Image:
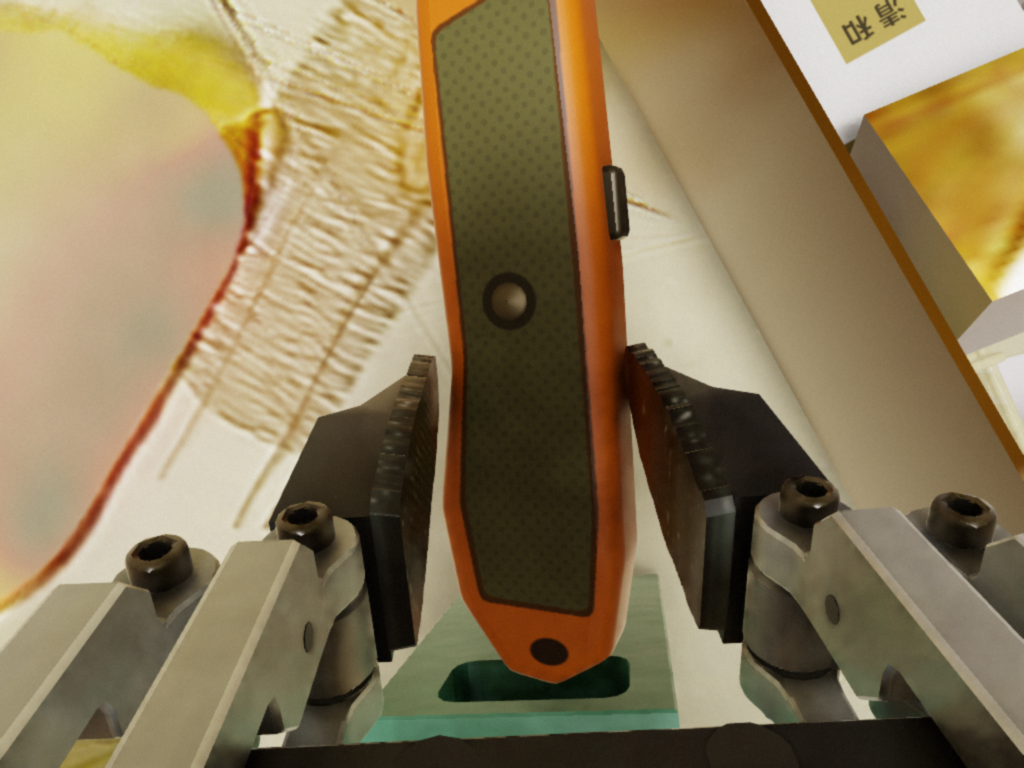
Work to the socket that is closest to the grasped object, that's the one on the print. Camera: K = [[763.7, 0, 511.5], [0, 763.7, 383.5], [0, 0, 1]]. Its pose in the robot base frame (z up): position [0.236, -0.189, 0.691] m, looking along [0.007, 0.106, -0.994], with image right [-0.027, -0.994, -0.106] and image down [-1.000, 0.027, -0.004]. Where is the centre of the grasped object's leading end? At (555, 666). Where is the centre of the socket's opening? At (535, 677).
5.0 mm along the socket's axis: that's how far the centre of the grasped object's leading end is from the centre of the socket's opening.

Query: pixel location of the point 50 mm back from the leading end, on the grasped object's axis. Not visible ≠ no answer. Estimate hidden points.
(533, 407)
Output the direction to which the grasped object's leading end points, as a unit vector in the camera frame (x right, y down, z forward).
[0.08, 0.99, 0.15]
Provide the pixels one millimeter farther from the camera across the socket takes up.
1.9
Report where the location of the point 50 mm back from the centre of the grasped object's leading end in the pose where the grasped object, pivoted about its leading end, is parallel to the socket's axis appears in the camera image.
(530, 404)
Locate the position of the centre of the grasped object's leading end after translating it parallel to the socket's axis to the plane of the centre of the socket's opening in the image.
(557, 693)
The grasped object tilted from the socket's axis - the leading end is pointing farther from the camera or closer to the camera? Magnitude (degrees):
farther, 9°
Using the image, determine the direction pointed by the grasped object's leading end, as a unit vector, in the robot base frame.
[-0.99, -0.04, -0.16]
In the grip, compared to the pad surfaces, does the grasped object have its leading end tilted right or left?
right
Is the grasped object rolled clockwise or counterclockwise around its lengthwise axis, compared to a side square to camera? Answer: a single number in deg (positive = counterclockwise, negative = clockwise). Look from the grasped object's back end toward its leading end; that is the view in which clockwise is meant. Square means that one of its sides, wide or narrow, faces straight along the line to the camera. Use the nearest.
-20
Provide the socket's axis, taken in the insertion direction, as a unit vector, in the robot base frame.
[-1.00, -0.07, 0.00]
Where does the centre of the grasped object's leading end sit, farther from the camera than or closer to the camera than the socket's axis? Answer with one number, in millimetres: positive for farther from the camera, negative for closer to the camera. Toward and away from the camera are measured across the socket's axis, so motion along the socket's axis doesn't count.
-8.9
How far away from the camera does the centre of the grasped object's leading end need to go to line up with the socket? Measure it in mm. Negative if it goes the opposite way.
8.9
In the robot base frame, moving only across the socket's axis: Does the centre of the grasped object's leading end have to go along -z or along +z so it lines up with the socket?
-z
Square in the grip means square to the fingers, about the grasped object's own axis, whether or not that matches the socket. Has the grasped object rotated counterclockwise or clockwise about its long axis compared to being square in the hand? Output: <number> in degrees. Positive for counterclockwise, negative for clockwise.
-22
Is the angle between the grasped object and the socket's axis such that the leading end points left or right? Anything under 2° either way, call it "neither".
neither
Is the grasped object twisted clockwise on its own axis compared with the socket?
yes
